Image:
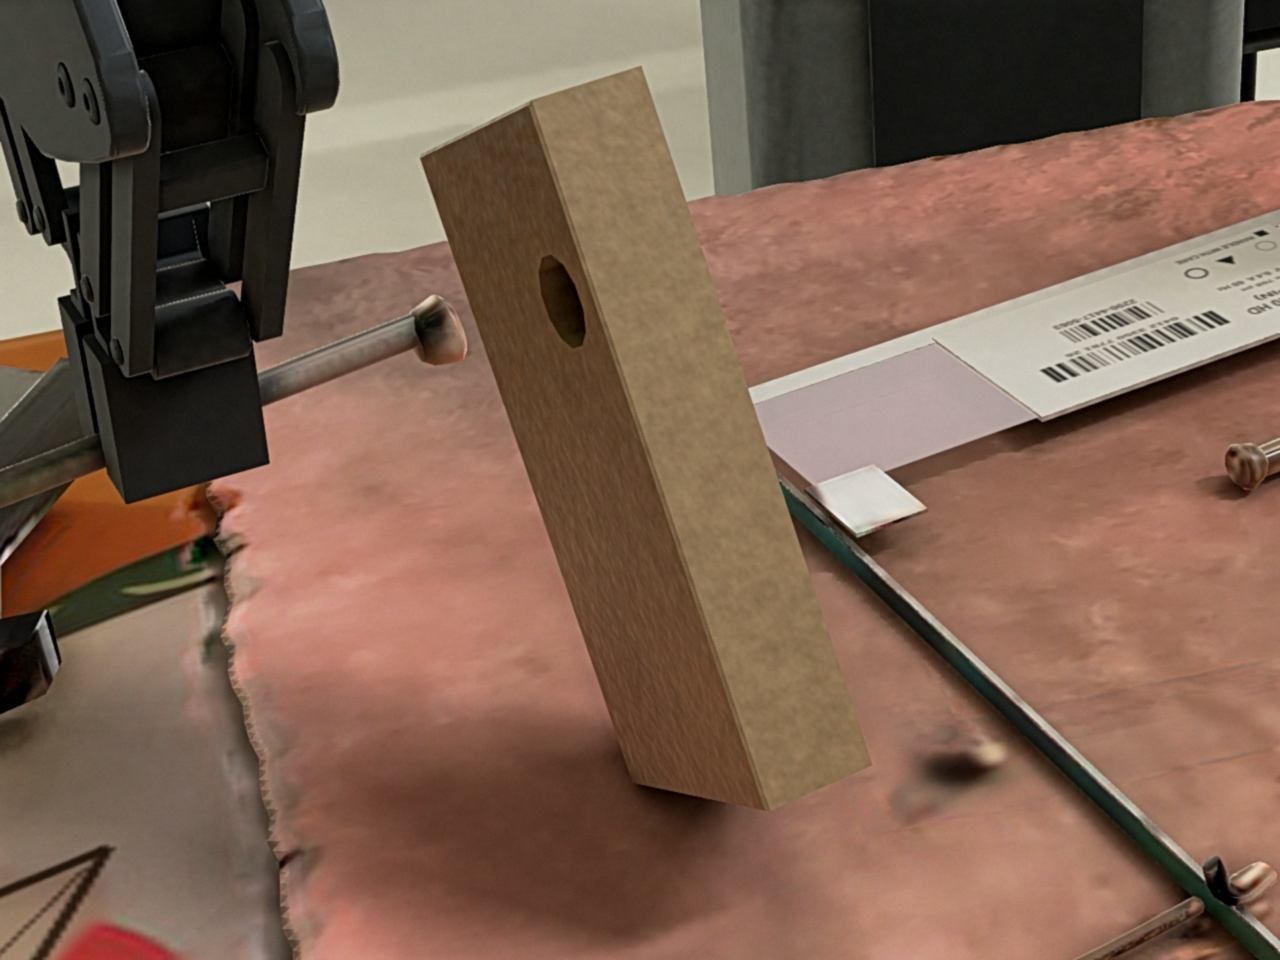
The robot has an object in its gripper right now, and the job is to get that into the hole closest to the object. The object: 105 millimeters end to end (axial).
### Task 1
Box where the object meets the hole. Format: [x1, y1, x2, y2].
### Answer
[100, 10, 700, 610]
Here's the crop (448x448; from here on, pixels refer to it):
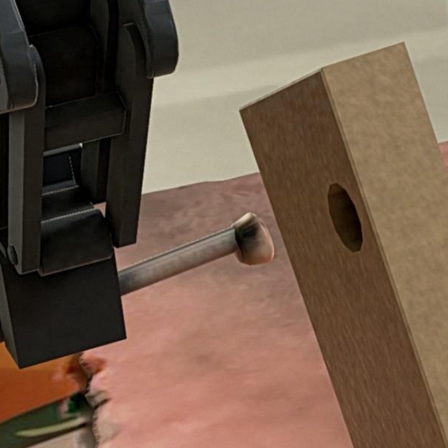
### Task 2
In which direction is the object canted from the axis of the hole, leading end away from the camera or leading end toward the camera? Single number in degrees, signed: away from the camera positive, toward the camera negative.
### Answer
-4
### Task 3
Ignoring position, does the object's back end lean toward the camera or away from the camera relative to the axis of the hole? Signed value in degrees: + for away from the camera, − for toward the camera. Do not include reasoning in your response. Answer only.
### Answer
4
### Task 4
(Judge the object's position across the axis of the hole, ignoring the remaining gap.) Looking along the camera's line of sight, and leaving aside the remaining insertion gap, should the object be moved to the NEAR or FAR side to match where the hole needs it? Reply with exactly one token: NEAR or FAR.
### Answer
FAR
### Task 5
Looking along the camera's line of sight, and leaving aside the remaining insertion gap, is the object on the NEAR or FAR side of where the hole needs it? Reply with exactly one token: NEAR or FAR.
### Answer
NEAR
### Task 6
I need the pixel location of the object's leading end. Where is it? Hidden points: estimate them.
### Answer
(265, 235)
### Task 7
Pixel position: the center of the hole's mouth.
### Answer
(344, 217)
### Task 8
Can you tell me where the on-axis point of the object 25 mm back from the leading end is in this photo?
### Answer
(129, 288)
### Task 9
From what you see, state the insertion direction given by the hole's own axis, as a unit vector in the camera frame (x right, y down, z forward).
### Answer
[0.87, -0.33, 0.37]
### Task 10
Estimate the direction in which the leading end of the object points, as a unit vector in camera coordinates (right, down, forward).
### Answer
[0.88, -0.37, 0.29]
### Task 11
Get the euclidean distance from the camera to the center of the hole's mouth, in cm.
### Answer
33.9 cm
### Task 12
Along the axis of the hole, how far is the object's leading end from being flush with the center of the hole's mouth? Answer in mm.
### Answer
18 mm
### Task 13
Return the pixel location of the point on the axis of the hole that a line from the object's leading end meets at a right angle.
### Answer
(254, 249)
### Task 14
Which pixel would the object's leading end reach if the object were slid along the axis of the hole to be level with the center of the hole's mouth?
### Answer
(356, 203)
